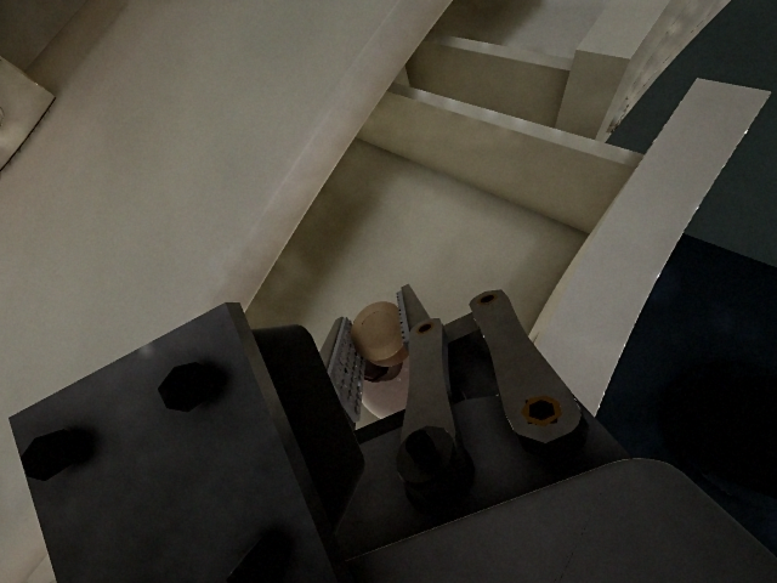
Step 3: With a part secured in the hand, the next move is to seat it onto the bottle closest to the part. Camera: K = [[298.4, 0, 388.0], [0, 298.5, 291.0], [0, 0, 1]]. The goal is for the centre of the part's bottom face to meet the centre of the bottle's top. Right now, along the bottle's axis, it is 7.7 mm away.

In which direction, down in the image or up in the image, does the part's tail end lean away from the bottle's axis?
Up
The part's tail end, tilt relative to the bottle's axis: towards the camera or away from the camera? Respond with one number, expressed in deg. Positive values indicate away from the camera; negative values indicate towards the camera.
5
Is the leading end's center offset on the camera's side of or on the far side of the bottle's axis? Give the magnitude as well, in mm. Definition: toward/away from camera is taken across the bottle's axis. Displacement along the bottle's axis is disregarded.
Camera's side, 8.5 mm
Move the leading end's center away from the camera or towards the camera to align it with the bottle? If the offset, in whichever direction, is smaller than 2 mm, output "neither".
Away
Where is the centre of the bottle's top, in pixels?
(370, 358)
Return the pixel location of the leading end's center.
(388, 338)
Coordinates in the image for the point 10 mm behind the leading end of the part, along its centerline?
(381, 332)
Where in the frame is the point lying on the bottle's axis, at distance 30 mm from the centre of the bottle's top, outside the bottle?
(346, 353)
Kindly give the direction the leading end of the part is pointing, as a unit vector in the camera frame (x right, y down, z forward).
[0.33, 0.41, 0.85]
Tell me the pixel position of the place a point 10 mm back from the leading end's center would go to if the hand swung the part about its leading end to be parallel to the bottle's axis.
(382, 335)
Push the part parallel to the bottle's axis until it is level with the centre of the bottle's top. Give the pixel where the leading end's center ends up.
(392, 340)
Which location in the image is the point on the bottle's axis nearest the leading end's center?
(365, 357)
